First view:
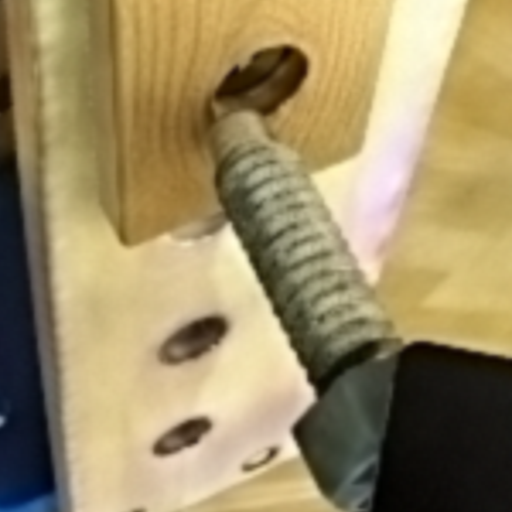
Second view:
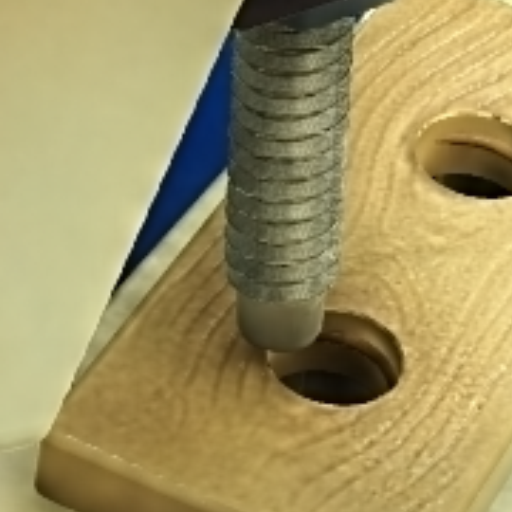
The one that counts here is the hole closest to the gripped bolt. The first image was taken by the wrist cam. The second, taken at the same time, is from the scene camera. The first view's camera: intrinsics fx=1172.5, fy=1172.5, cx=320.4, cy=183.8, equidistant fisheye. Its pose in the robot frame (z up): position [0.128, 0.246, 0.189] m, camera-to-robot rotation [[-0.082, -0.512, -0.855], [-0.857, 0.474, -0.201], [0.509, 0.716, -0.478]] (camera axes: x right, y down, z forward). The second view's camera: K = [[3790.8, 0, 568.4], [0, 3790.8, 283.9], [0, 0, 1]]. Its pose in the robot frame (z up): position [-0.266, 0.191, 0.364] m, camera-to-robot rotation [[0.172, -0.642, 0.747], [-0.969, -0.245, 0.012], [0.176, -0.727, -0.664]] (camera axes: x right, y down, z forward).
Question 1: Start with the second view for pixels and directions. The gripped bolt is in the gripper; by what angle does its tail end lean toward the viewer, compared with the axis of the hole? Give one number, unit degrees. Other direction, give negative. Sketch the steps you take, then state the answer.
If it were straight, the gripped bolt would be seen about 47° from end-on
It's seen about 52° from end-on
Its tail end leans 52 - 47 = 5° away from the viewer, so its leading end points toward the viewer
So: -5
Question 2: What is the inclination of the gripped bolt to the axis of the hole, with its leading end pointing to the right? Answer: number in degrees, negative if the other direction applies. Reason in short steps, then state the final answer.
Leading end at (279, 329)
30 mm back along its center line: (290, 78)
If it were straight, that would be at (319, 98)
The difference has a component of 31.9 px to the left
At about 10.69 px/mm, that's 31.9 / 10.69 = 3.0 mm
Its tail end leans asin(3.0 / 30) = 6° that way, so its leading end points to the right
So: 6
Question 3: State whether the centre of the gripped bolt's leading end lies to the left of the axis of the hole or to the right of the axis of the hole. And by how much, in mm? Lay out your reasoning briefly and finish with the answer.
Leading end at (279, 329), hole at (335, 355)
Gap along the axis ≈ 2.9 mm
Pushed straight in, it lands at (275, 350)
Its miss has a component of 59.6 px to the left
Scale that way ≈ 10.08 px/mm
Offset = 59.6 / 10.08 = 5.9 mm
So: left, 5.9 mm
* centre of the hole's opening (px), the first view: (261, 86)
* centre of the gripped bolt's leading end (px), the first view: (234, 129)
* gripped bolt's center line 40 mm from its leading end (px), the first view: (368, 386)
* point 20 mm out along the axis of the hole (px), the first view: (341, 199)
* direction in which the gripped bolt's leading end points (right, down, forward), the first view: [-0.41, -0.72, 0.56]
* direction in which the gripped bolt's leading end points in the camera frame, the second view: [-0.08, 0.79, 0.60]
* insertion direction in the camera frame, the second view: [-0.18, 0.73, 0.66]
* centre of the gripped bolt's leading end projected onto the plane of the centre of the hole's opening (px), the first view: (223, 114)
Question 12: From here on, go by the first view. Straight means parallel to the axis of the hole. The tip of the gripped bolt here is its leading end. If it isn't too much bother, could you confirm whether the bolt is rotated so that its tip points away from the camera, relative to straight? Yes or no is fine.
Yes
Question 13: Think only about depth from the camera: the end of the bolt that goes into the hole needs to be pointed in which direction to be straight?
Toward the camera
